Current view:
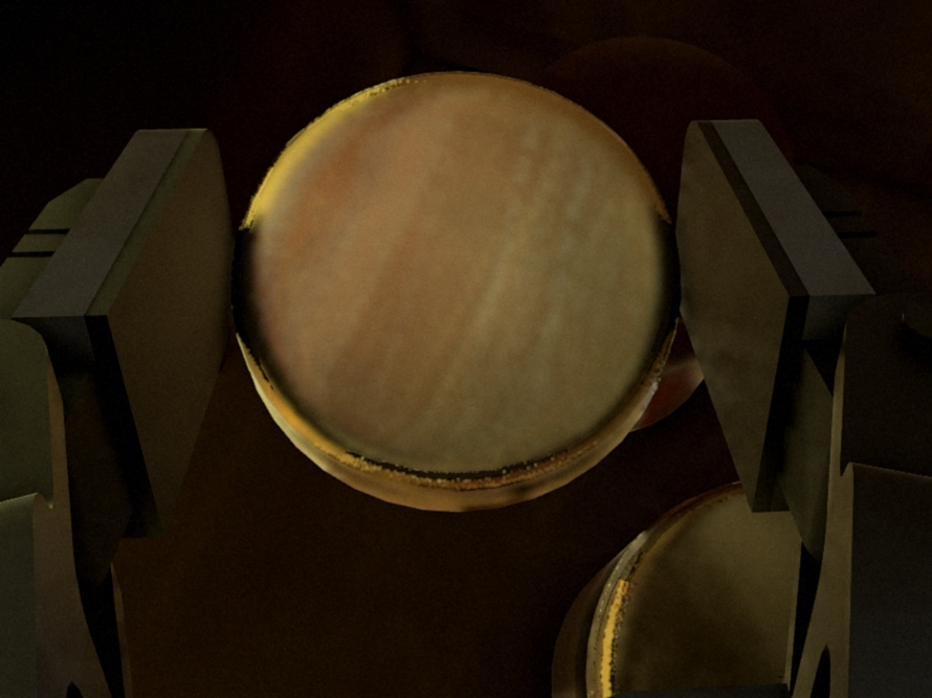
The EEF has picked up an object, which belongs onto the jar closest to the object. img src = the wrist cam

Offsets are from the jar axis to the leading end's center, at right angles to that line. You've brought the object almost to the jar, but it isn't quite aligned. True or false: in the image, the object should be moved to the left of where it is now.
False
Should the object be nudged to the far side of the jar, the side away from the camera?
Yes
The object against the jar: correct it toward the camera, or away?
away
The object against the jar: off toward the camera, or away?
toward the camera
